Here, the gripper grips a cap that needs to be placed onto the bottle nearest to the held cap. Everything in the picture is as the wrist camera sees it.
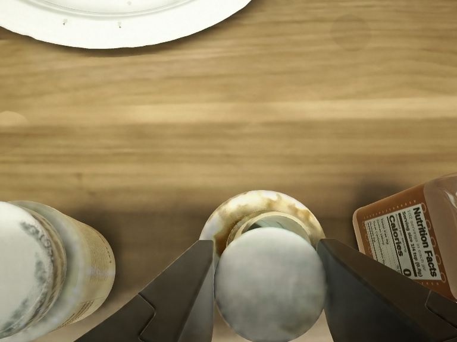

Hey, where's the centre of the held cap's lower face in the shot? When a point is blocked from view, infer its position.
(266, 286)

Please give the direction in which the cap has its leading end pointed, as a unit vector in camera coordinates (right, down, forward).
[0.00, 0.32, 0.95]

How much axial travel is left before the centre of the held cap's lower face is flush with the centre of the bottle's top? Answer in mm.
Unclear from nearly end-on: probably 0 to 10 mm. A side view would settle it.

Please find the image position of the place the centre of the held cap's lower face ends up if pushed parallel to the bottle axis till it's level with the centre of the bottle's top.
(264, 285)

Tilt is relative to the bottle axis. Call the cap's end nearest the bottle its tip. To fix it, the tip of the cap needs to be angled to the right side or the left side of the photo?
It needs to be angled to the left side.

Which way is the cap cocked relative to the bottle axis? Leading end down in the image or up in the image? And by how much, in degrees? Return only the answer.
Down, 5°

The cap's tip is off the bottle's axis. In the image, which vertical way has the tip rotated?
Down

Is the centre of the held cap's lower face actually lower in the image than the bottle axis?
Yes

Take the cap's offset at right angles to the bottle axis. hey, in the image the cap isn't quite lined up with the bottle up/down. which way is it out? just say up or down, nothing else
down
